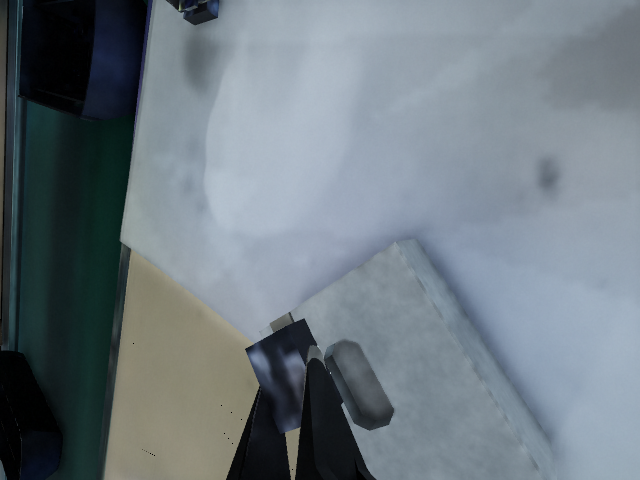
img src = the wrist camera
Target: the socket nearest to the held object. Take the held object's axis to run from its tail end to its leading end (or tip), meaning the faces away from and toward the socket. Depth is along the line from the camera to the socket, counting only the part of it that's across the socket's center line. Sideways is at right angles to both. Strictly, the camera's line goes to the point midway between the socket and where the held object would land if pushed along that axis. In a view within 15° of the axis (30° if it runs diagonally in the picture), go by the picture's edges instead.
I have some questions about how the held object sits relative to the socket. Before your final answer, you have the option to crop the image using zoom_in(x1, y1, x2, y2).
zoom_in(170, 120, 530, 480)
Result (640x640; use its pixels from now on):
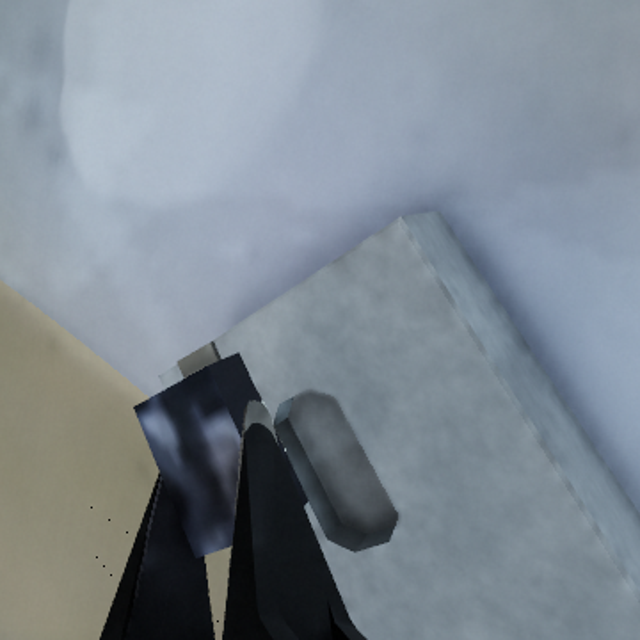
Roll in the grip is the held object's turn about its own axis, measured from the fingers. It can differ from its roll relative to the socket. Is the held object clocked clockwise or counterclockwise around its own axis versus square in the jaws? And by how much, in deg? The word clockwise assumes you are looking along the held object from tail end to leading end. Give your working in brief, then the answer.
Across its leading end, its midline runs from (230, 405) to (257, 464)
Square in the fingers, that would run from (230, 405) to (257, 463)
So it's rolled about 1° clockwise
=> 1° clockwise
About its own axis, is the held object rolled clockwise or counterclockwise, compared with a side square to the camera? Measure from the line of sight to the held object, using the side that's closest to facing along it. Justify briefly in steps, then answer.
Across its leading end, its midline runs from (230, 405) to (257, 464)
Square to the camera, that would run from (228, 407) to (259, 462)
So it's rolled about 7° clockwise
=> Clockwise
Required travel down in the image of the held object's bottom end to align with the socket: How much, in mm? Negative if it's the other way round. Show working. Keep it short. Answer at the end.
Leading end at (243, 434), socket at (331, 469)
Gap along the axis ≈ 30.8 mm
Pushed straight in, it lands at (322, 382)
Its miss has a component of 72.6 px up in the image
Scale that way ≈ 4.69 px/mm
Offset = 72.6 / 4.69 = 15.5 mm
=> +15.5
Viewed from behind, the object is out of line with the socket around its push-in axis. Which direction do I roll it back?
Counterclockwise
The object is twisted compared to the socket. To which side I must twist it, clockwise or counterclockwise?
Counterclockwise
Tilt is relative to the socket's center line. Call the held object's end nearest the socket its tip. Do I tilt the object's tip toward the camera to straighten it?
Yes.
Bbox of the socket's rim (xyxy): [274, 390, 395, 551]
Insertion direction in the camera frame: [0.55, -0.04, 0.83]
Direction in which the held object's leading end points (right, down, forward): [0.51, -0.02, 0.86]
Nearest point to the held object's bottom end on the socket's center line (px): (254, 544)
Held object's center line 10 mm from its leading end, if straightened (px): (208, 457)
